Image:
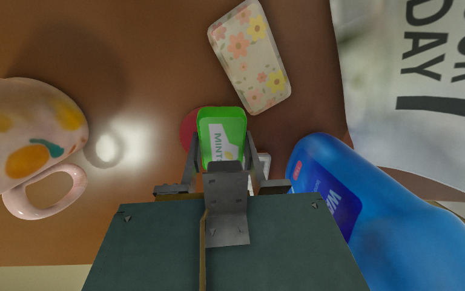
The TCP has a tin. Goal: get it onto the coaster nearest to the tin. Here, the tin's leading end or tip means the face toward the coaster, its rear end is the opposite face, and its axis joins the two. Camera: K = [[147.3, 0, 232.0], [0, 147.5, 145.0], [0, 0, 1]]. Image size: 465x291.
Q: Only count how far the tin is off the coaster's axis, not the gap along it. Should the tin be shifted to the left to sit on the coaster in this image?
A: Yes
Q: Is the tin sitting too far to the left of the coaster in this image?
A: No
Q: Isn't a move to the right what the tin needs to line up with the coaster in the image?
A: No
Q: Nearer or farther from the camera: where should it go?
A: farther
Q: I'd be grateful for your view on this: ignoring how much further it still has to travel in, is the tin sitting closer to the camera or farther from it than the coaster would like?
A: closer
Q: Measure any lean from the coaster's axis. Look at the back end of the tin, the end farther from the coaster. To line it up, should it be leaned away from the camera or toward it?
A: Toward it
